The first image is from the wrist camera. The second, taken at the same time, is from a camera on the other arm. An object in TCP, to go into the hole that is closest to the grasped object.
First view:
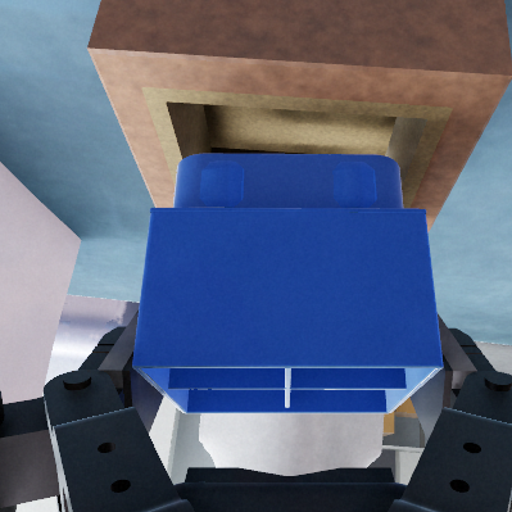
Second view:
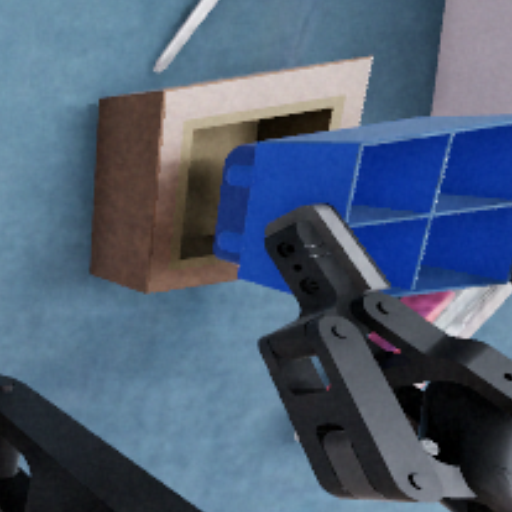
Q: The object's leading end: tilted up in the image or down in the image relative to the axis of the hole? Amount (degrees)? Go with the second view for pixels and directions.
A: up, 1 deg
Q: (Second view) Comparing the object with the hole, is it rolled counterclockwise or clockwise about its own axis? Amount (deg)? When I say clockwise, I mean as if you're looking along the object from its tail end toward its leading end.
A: 0 deg
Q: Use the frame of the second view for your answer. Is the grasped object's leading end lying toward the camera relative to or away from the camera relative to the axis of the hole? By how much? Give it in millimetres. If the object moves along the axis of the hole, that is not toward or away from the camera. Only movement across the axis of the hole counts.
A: away, 1.8 mm
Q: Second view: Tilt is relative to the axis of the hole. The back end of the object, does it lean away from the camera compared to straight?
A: No
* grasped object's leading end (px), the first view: (288,208)
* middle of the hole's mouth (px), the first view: (293,178)
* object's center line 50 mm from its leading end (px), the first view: (287,379)
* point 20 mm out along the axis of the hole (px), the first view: (289,236)
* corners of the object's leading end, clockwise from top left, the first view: (172,152), (404,153), (372,249), (203,248)
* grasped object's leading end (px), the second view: (282,197)
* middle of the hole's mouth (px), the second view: (252,187)
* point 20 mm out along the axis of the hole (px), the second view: (299,190)
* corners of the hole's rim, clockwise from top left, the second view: (193,129), (333,107), (308,240), (179,260)
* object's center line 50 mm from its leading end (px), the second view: (422,214)
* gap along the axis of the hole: 12.9 mm
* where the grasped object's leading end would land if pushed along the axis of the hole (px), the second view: (253,194)
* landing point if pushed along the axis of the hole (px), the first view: (291,171)
